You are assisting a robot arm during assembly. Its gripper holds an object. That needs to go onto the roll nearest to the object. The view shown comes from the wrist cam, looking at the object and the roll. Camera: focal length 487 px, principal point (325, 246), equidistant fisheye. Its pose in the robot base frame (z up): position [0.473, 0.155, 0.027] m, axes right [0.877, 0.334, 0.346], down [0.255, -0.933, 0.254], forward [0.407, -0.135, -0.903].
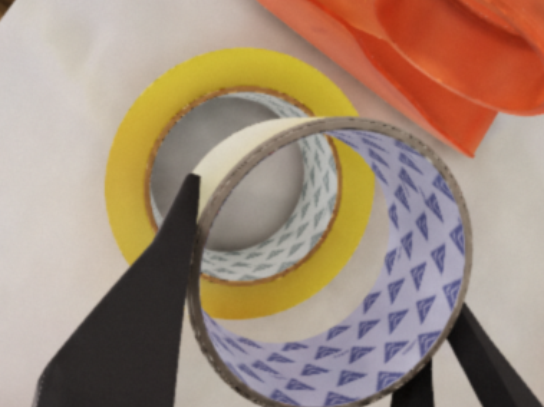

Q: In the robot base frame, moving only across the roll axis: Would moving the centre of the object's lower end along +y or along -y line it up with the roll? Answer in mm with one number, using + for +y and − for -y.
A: 9.5

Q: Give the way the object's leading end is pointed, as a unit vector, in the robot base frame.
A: [-0.03, -0.03, -1.00]

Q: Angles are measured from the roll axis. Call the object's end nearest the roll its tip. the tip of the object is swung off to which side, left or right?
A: left

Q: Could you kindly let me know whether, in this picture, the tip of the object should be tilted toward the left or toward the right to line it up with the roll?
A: The tip should be tilted toward the right.

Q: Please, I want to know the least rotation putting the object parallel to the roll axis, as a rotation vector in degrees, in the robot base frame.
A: [2, -2, 0]

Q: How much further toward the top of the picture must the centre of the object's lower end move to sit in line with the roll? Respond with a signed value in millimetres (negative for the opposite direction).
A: 13.4

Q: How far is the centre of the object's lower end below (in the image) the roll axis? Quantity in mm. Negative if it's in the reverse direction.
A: 13.4
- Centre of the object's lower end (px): (291, 240)
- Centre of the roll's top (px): (247, 189)
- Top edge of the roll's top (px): (244, 46)
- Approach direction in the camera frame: [-0.35, -0.25, 0.90]
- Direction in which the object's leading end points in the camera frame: [-0.38, -0.23, 0.89]

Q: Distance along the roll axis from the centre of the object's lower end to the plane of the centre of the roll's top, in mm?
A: Hard to tell when looking along the axis: roughly 20 to 41 mm. A look from the side would settle it.
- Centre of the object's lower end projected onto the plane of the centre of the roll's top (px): (268, 220)
